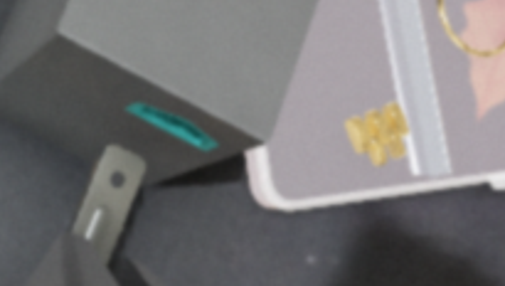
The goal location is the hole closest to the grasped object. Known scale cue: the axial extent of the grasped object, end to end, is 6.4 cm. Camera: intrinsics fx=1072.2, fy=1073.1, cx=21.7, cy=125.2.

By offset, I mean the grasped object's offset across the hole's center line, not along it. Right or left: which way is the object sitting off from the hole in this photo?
left
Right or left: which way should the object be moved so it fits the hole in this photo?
right
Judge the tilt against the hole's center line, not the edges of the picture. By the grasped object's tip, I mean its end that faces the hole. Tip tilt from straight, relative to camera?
8° toward the camera.
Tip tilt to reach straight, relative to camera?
8° away from the camera.
